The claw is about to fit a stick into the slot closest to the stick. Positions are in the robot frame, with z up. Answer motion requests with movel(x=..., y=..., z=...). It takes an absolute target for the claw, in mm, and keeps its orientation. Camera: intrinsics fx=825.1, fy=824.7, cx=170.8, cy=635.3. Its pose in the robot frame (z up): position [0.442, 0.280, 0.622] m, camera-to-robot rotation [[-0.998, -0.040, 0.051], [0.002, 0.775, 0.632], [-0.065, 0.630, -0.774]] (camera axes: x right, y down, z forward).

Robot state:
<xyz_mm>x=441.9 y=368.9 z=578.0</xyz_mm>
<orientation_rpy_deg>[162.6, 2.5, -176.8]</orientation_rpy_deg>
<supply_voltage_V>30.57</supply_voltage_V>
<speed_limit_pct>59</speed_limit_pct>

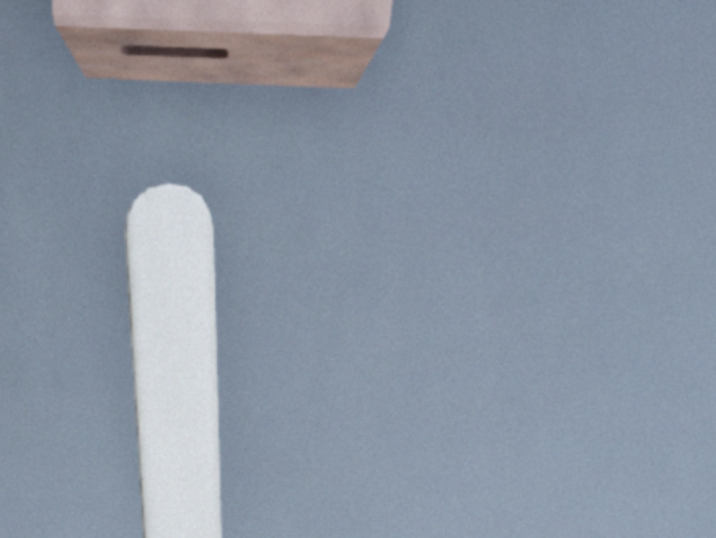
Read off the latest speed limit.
59%
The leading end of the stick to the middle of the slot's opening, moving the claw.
movel(x=441.6, y=361.3, z=575.1)
